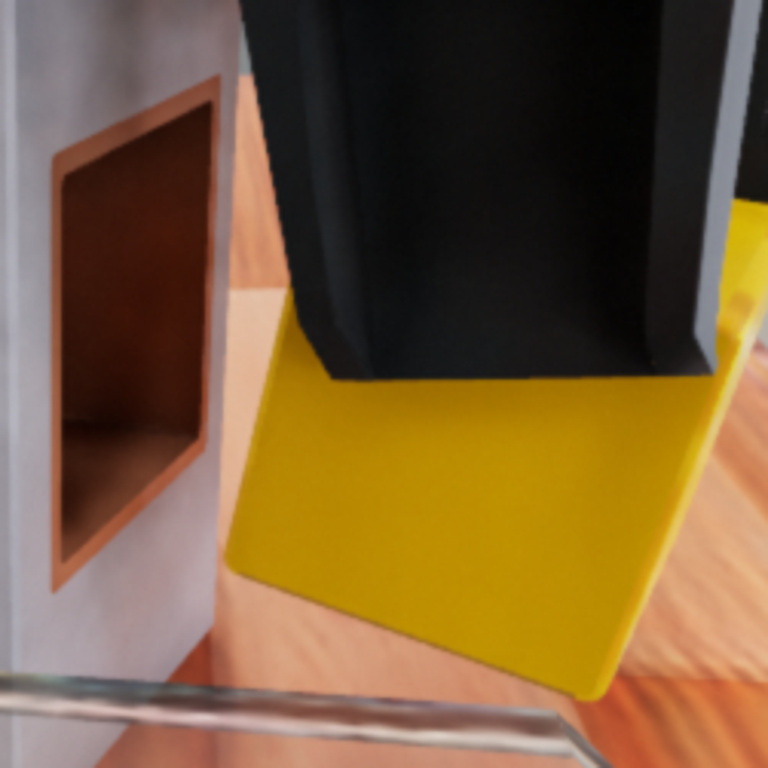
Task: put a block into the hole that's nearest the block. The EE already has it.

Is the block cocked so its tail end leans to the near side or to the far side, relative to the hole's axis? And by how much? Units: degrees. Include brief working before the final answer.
If it were straight, the block would be seen about 75° from end-on
It's seen about 78° from end-on
Its tail end leans 78 - 75 = 3° to the far side, so its leading end points to the near side
So: 3° to the far side

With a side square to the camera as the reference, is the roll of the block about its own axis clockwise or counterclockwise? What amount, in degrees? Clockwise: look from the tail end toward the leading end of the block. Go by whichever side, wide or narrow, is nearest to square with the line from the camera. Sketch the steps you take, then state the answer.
Across its leading end, its midline runs from x=280, y=502 to x=362, y=169
Square to the camera, that would run from x=259, y=517 to x=381, y=166
So it's rolled about 23° counterclockwise
So: 23° counterclockwise

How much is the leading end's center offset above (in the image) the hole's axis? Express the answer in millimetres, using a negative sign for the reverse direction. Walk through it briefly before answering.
Leading end at x=319, y=345, hole at x=139, y=323
Gap along the axis ≈ 15.3 mm
Pushed straight in, it lands at x=138, y=326
Its miss has a component of 2.3 px toward the bottom of the picture
Scale that way ≈ 11.51 px/mm
Offset = 2.3 / 11.51 = 0.2 mm
So: -0.2

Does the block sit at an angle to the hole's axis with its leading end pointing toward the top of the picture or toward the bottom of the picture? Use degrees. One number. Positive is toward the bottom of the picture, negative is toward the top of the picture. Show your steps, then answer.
Leading end at x=319, y=345
20 mm back along its center line: x=585, y=417
If it were straight, that would be at x=596, y=375
The difference has a component of 43.1 px toward the bottom of the picture
At about 13.48 px/mm, that's 43.1 / 13.48 = 3.2 mm
Its tail end leans asin(3.2 / 20) = 9° that way, so its leading end points toward the top of the picture
So: -9

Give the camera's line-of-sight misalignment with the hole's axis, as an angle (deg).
70
